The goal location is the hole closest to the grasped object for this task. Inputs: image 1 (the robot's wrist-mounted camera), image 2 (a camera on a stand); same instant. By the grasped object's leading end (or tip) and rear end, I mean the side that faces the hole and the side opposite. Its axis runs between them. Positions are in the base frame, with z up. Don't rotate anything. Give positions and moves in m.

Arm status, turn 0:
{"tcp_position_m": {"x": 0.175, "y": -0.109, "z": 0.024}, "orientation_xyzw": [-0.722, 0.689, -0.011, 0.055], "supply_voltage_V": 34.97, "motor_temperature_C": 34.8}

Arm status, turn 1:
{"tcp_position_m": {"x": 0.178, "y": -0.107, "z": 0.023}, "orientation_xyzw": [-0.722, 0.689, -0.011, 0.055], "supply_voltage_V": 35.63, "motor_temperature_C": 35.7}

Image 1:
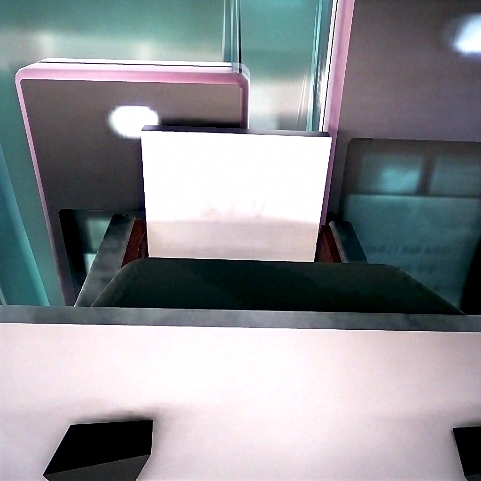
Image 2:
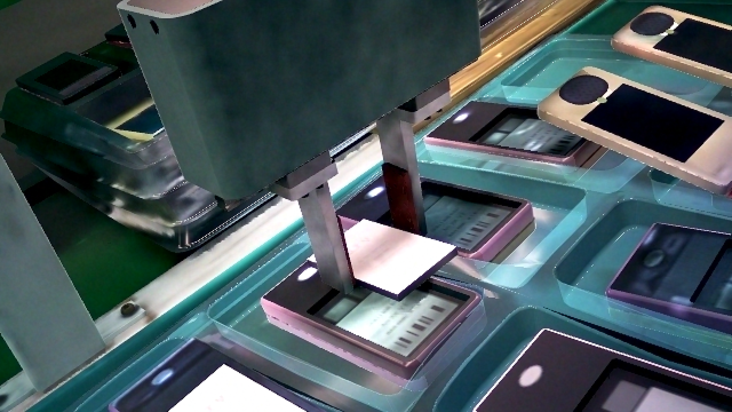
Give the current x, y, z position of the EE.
{"x": 0.178, "y": -0.107, "z": 0.023}
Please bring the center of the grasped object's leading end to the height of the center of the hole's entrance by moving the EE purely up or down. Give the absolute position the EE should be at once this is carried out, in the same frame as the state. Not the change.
{"x": 0.178, "y": -0.107, "z": 0.021}
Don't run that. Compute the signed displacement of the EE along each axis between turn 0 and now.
{"x": 0.003, "y": 0.002, "z": -0.001}
